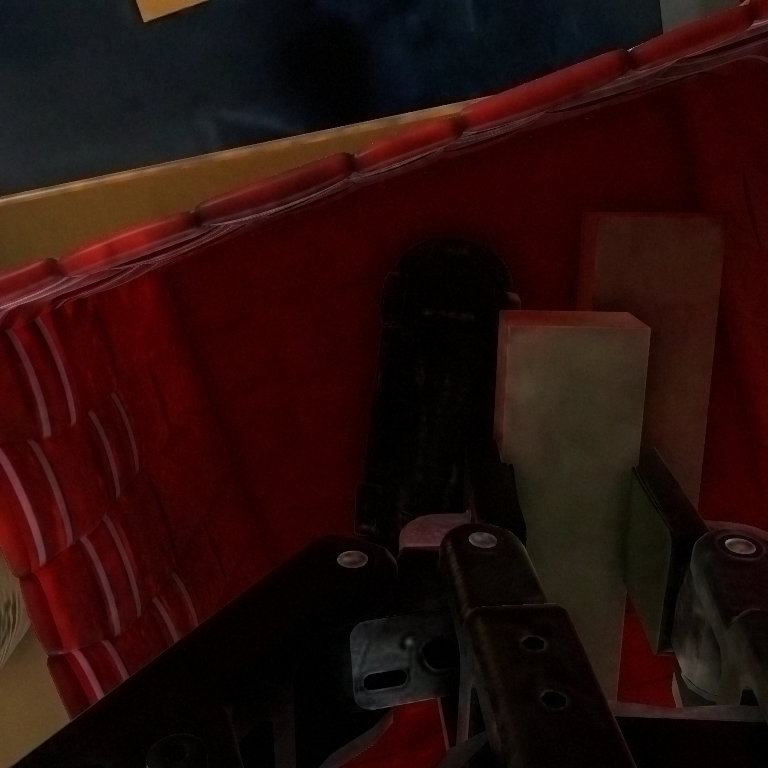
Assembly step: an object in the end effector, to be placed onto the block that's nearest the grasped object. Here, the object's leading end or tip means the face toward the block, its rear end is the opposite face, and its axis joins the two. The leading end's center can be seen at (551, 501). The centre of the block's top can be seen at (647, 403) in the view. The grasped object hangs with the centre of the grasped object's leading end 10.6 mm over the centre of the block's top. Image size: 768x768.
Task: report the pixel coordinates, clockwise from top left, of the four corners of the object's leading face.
(499, 309), (629, 311), (598, 673), (481, 670)

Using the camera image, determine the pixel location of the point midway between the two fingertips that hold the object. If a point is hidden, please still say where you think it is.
(553, 489)

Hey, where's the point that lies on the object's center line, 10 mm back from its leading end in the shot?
(559, 521)

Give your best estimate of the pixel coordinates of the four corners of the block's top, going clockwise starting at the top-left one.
(596, 214), (730, 215), (693, 573), (572, 572)

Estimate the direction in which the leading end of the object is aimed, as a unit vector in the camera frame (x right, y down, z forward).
[0.02, -0.25, 0.97]

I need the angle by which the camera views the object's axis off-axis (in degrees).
24

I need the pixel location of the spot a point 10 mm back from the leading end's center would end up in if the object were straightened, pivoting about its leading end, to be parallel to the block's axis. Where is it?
(560, 521)

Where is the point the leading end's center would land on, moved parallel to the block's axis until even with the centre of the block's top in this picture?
(542, 481)

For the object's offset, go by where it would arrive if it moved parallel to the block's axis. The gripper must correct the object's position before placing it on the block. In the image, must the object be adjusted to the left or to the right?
To the right

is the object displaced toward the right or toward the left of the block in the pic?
toward the left

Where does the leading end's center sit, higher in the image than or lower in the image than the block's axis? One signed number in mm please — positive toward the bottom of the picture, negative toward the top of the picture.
16.9
